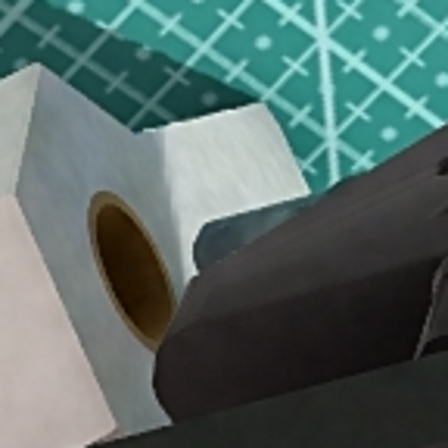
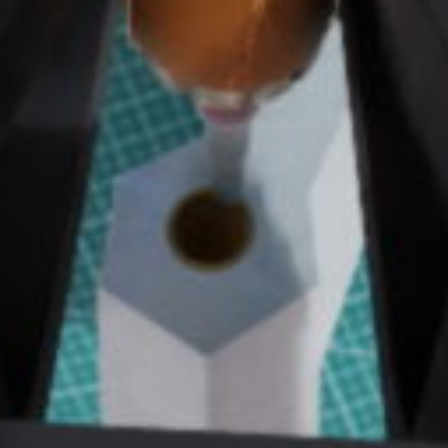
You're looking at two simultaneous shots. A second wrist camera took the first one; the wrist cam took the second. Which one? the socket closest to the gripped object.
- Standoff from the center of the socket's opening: 6 mm
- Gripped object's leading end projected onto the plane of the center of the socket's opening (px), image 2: [228, 216]
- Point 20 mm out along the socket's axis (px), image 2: [209, 130]

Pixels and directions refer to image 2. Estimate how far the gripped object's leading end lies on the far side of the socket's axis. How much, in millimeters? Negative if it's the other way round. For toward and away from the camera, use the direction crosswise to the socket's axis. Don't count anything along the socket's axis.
2
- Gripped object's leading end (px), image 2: [228, 188]

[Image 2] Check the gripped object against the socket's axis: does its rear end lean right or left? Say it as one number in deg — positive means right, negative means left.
0
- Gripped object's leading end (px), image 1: [207, 256]
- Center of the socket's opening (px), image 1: [134, 272]
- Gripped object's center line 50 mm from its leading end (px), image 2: [229, 25]
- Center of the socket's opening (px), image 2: [210, 226]

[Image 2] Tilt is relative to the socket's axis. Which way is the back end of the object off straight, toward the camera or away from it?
Toward the camera, by 21°.
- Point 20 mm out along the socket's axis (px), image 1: [317, 177]
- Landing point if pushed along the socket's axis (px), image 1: [153, 283]
